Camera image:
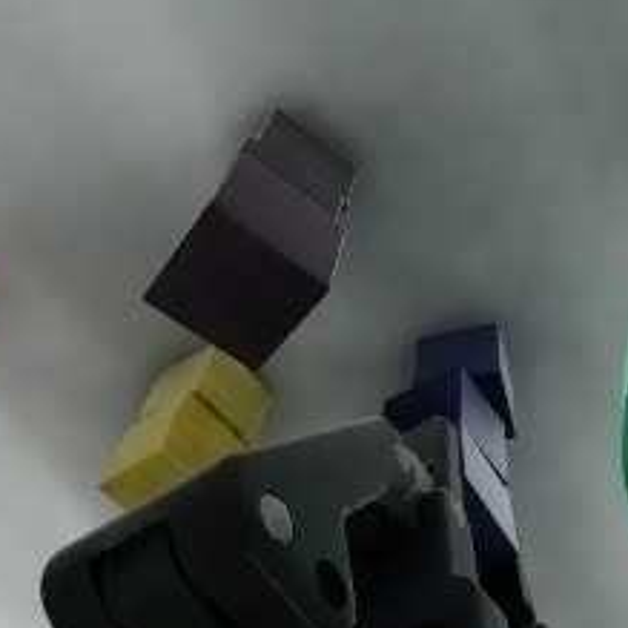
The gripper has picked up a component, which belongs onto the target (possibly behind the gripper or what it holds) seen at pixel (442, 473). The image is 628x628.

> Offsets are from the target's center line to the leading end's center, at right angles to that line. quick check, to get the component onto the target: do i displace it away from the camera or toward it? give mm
away from the camera, 4.7 mm
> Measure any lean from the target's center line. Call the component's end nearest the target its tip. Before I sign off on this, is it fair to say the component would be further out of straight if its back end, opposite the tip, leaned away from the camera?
No
